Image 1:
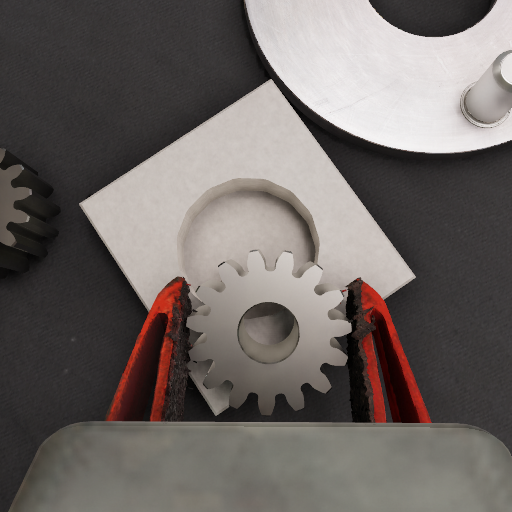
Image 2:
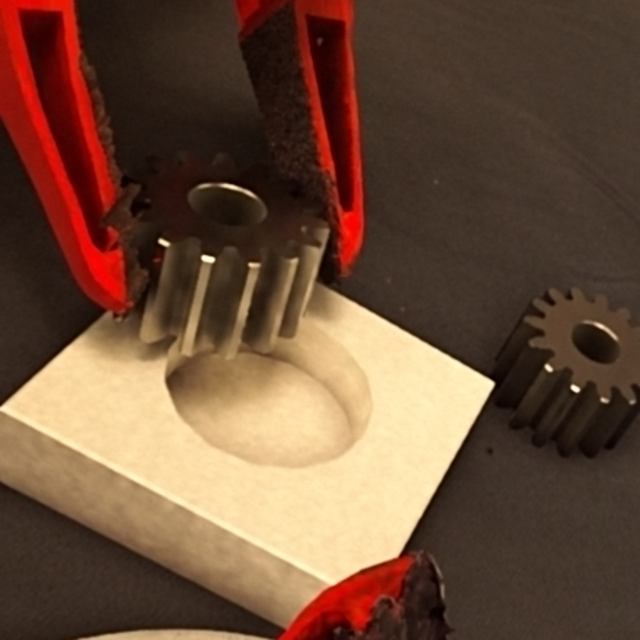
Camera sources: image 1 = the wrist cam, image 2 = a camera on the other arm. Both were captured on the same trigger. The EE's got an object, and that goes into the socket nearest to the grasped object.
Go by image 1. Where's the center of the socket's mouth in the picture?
(247, 246)
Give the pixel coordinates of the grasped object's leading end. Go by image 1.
(269, 319)
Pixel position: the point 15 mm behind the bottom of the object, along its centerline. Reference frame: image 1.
(268, 327)
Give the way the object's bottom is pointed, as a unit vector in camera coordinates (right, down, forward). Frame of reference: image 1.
[0.03, -0.02, 1.00]
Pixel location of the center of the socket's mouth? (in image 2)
(273, 385)
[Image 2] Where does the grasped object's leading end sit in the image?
(205, 298)
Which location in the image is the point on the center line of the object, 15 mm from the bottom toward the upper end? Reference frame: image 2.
(218, 243)
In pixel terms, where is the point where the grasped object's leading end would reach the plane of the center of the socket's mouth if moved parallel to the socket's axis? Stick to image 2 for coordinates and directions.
(198, 315)
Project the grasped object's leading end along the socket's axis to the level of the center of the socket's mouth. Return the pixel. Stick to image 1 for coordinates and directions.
(268, 320)
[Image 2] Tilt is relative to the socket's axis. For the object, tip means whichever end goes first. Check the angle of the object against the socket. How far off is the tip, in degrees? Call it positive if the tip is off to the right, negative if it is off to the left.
+6°
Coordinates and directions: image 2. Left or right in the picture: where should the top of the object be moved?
Right
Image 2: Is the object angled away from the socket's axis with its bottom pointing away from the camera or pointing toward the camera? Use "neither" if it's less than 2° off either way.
Toward
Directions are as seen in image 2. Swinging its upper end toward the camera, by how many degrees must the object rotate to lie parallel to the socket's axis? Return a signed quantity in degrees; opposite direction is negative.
7
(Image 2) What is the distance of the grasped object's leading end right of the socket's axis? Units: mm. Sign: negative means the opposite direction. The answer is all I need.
-20.2
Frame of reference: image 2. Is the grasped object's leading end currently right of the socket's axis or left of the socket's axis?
Left
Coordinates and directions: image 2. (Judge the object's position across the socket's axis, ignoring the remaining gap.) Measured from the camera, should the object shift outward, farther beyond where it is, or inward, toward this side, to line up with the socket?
Inward
